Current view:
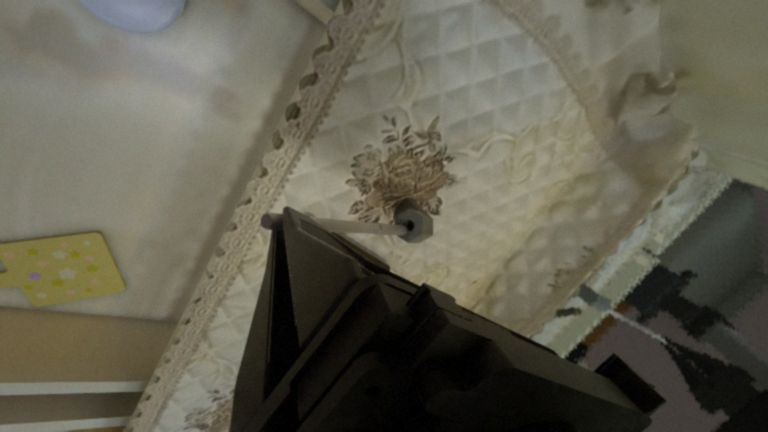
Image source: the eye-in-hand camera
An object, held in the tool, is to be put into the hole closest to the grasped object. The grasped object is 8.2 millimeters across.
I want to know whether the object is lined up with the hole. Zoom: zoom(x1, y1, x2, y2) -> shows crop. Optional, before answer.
zoom(360, 170, 460, 270)
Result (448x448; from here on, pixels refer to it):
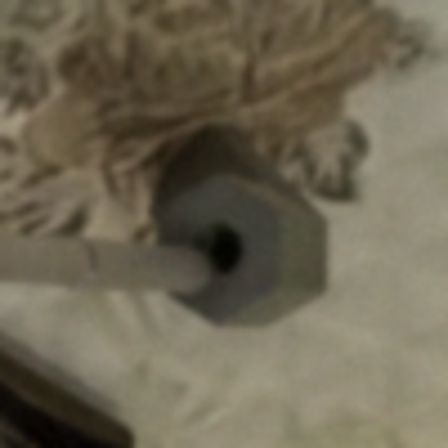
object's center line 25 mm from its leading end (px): (135, 267)
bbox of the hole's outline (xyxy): [190, 222, 241, 276]
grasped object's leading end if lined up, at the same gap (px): (211, 248)
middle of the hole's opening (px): (216, 249)
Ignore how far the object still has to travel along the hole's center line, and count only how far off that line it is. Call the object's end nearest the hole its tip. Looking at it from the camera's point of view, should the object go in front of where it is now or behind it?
front
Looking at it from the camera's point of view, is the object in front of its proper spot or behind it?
behind
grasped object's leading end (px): (189, 270)
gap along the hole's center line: 2.6 mm
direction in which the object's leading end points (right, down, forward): [0.41, 0.07, 0.91]
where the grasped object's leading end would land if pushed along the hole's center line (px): (194, 271)
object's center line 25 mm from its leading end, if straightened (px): (135, 266)
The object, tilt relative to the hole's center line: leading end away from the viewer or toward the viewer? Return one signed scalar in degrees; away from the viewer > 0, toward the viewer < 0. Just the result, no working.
0
